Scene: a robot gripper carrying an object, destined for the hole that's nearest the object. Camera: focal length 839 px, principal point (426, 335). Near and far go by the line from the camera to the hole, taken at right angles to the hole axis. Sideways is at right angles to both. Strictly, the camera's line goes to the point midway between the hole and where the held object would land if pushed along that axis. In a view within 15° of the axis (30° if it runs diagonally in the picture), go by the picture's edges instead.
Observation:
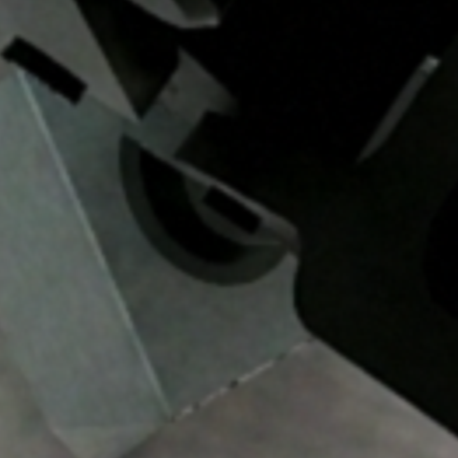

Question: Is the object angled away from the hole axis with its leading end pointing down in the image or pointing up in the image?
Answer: Up
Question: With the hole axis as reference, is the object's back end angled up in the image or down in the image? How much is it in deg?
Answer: Down, 5.4°
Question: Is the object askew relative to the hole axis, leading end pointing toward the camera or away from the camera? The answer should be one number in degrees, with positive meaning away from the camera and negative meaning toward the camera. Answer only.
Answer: +7.2
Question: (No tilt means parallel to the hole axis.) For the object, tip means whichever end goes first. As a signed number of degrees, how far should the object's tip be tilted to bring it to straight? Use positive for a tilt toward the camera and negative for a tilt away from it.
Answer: +7.2°
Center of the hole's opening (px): (218, 179)
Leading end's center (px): (245, 172)
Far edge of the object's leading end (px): (299, 153)
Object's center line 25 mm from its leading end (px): (354, 153)
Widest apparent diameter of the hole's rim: 177 px
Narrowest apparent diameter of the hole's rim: 135 px
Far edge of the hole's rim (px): (278, 158)
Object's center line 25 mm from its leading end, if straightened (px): (365, 128)
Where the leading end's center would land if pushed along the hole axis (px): (219, 181)
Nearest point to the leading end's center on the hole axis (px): (244, 170)
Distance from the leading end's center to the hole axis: 0 mm
